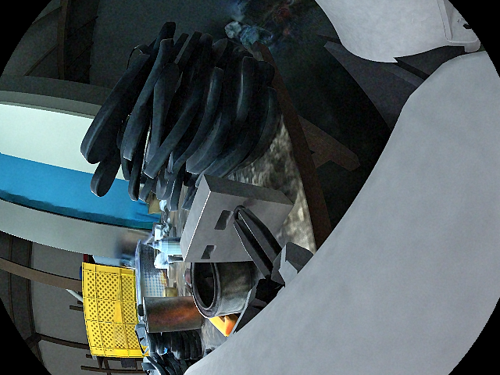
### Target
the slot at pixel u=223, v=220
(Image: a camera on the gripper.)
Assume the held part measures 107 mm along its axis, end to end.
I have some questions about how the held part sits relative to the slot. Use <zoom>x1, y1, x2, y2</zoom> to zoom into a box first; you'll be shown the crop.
<zoom>180, 160, 310, 290</zoom>
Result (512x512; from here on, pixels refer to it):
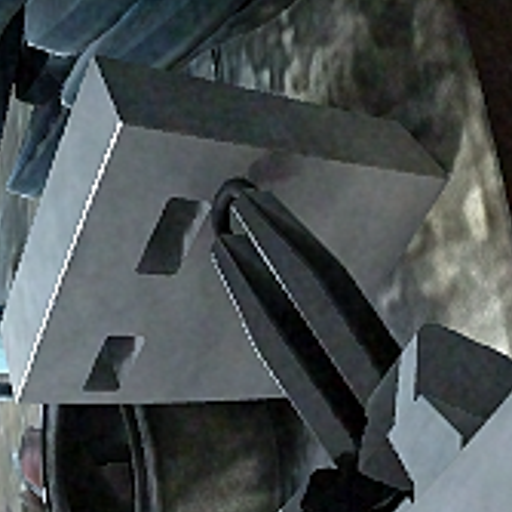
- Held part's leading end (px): [219, 191]
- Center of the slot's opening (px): [172, 238]
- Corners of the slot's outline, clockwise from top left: [168, 196], [212, 202], [176, 276], [134, 273]
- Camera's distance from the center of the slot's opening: 15.7 cm
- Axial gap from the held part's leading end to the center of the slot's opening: 1.5 mm
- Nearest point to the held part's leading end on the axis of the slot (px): [174, 243]
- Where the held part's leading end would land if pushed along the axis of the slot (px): [217, 186]
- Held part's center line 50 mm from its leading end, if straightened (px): [329, 382]

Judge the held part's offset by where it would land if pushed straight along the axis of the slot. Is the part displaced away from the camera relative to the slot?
No

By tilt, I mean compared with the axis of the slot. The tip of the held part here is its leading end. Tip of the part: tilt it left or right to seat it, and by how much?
Right by 3.3°

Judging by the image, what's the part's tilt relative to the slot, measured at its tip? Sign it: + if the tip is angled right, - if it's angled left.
-3.3°

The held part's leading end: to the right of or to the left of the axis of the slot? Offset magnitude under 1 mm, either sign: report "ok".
Right

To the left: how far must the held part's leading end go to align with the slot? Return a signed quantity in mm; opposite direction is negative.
13.2

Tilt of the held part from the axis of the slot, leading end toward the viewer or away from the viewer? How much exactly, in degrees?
Toward, 1.9 deg
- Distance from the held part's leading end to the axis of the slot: 15.3 mm
